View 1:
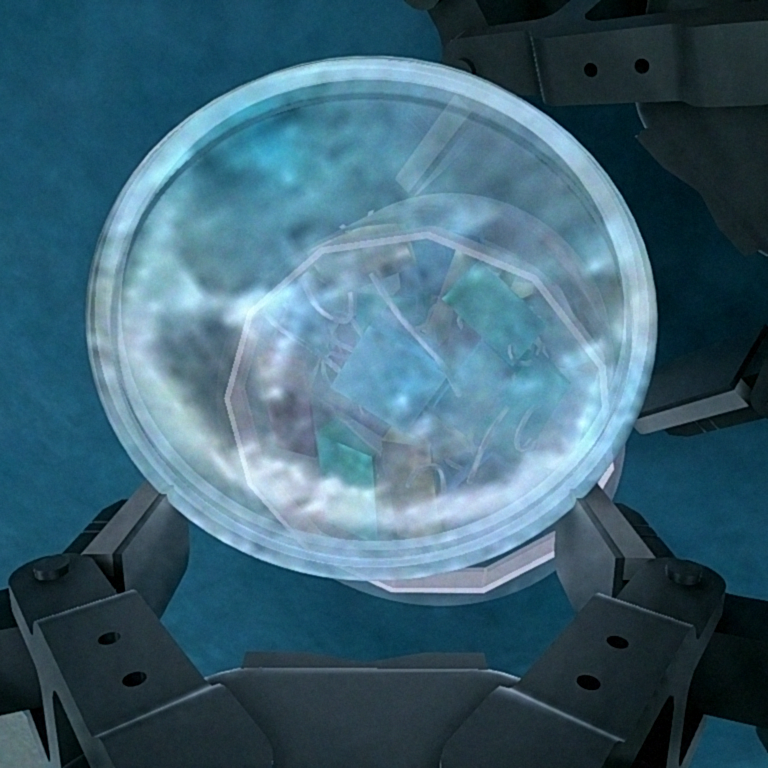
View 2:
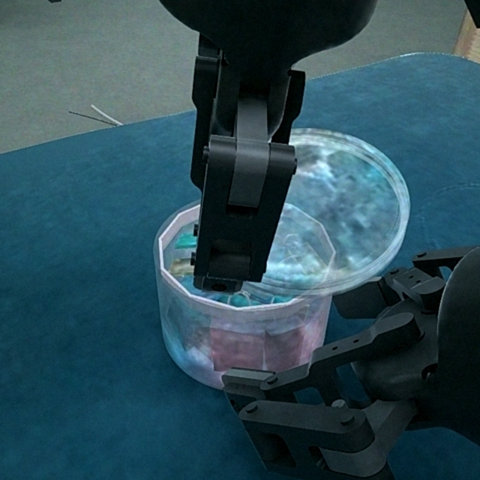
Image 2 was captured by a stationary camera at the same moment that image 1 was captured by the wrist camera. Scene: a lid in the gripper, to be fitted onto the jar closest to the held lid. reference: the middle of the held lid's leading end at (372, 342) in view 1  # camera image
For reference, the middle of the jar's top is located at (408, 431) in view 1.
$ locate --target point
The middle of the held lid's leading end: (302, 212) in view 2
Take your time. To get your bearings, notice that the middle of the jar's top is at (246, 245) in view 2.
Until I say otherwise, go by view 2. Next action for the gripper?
Tilt the lid's tail end 5° to the right and 14° away from the viewer, pivoting on its leading end. Shift the lid 2.77 cm to the left and 0.54 cm toward the viewer. Then guide it straight on.
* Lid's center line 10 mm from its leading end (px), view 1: (371, 365)
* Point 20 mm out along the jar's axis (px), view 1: (387, 471)
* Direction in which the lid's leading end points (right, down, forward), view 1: [0.01, -0.47, 0.88]
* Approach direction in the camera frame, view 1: [0.25, -0.36, 0.90]
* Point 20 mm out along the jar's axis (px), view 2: (247, 214)
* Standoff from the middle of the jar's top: 1.99 cm
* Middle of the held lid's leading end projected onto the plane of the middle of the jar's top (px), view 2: (299, 243)
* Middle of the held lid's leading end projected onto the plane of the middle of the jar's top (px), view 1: (395, 315)
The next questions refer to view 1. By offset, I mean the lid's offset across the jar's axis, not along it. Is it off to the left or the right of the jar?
left
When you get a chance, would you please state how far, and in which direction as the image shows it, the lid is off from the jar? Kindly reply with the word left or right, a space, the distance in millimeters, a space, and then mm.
left 3.1 mm
